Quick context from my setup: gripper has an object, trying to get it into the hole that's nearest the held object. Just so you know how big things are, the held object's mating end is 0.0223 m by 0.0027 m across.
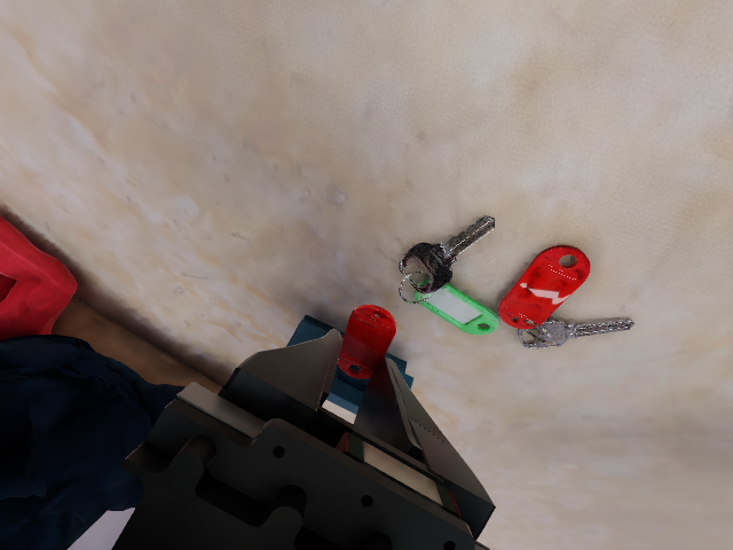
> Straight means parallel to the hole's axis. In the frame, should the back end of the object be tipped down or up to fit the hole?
down
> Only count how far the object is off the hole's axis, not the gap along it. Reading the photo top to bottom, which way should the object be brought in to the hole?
Toward the bottom
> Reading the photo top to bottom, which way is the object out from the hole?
Toward the top
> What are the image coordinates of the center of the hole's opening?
(357, 384)
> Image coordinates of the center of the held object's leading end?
(351, 375)
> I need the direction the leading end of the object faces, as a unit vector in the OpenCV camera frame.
[-0.27, 0.77, 0.58]
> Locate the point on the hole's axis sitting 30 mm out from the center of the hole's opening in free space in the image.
(375, 370)
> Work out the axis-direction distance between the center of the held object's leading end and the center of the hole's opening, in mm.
9
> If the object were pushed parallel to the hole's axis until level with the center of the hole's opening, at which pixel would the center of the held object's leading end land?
(347, 379)
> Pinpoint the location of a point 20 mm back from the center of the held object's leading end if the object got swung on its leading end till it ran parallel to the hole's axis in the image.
(363, 364)
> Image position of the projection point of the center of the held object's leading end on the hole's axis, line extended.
(362, 380)
